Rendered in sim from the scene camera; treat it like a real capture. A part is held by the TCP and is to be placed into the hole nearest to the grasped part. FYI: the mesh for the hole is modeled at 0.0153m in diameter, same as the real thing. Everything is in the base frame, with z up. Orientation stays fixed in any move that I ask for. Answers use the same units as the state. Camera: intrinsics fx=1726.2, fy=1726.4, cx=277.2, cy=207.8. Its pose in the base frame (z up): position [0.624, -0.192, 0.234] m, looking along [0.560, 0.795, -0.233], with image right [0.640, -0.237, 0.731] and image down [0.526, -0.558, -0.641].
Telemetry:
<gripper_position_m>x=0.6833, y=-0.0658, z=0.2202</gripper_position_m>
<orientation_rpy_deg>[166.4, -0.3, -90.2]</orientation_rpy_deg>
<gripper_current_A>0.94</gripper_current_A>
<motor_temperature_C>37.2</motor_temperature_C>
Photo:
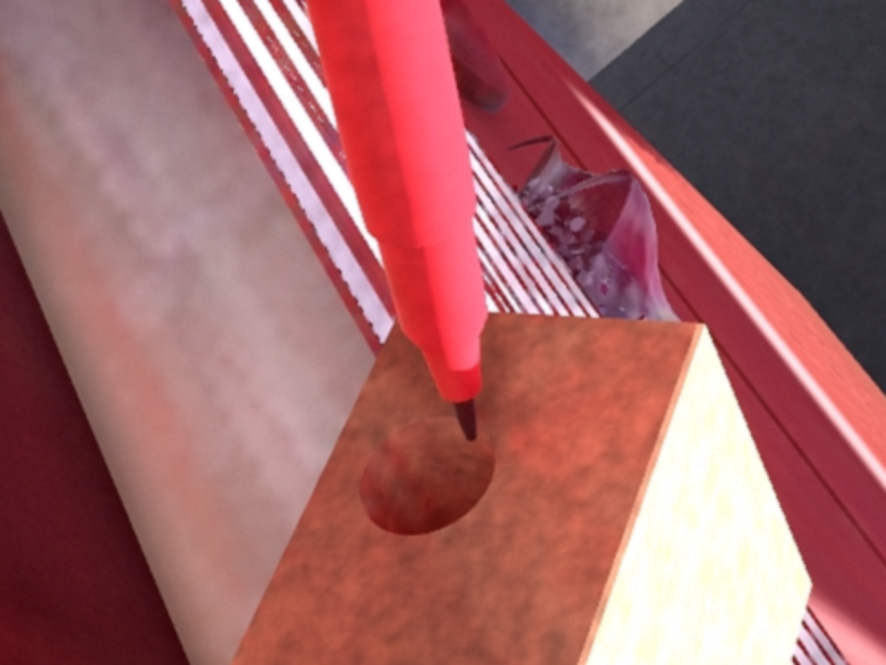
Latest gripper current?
0.94 A
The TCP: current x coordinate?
0.6833
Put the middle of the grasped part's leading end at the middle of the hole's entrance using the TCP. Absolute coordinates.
x=0.6828, y=-0.0659, z=0.2141
